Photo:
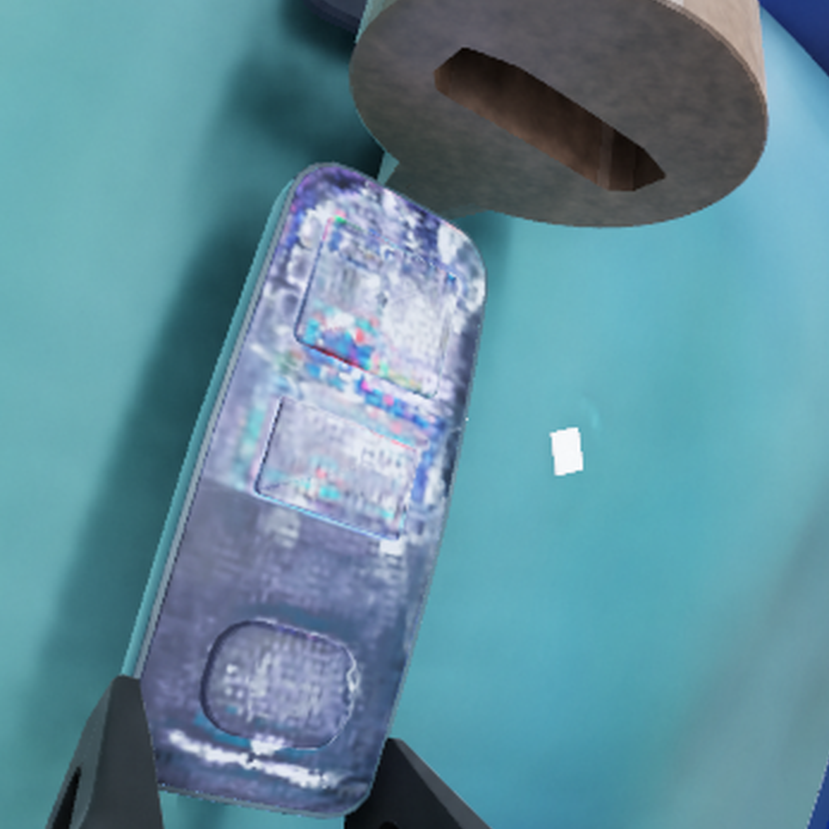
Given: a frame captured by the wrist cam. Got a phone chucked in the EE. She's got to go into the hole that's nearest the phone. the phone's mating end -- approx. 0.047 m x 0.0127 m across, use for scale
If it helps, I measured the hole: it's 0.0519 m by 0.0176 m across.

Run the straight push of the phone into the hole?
No. Tilt the phone's rear end 7.4° away from the camera, pivoting on its leading end. Shift the phone 28 mm right and 16 mm toward the camera. Then guide it straight in.
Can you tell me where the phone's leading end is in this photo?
(395, 203)
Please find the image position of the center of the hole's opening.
(555, 126)
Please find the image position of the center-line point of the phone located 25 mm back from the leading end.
(369, 310)
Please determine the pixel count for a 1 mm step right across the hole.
5.1
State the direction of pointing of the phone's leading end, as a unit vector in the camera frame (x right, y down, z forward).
[0.27, -0.89, 0.38]
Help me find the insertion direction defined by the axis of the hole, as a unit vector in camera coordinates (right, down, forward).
[0.27, -0.93, 0.25]
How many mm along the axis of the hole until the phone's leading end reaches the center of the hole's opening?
15 mm
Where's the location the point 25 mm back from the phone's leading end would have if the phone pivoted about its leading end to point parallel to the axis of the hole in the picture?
(367, 316)
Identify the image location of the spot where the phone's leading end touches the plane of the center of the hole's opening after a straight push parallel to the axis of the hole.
(410, 141)
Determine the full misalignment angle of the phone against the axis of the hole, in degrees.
7.5
